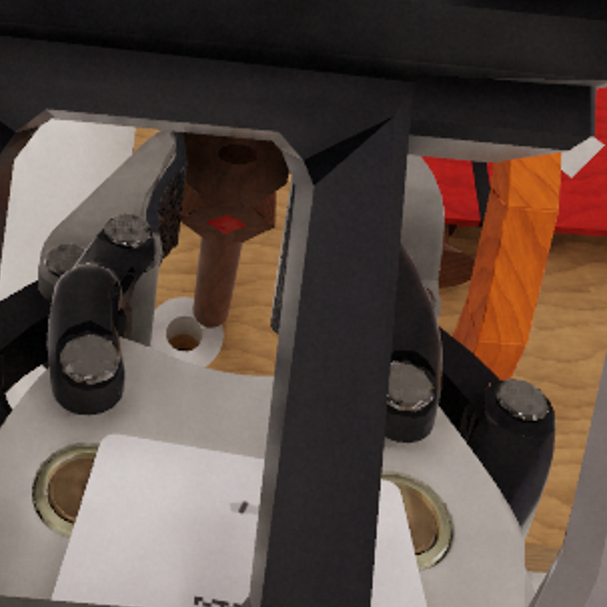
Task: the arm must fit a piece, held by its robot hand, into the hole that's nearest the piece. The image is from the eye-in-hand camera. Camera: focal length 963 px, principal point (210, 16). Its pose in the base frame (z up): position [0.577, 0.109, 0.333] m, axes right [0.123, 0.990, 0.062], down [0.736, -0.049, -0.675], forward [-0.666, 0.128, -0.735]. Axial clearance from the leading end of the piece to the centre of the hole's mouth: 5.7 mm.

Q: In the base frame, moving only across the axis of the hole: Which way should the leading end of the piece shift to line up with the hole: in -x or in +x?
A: +x
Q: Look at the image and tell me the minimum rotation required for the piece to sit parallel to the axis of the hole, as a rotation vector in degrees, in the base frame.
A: [-1, -5, 0]
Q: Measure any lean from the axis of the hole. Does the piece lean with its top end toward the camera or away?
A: toward
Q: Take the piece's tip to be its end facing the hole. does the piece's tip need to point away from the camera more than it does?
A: no
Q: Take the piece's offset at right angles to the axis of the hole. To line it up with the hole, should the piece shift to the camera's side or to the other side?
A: the camera's side
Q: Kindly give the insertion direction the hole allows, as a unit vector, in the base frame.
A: [0.00, 0.00, -1.00]
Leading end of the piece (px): (210, 314)
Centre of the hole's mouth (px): (184, 333)
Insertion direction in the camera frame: [-0.06, 0.68, 0.74]
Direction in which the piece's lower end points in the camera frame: [-0.06, 0.61, 0.79]
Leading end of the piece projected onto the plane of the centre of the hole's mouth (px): (209, 322)
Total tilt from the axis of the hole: 5°
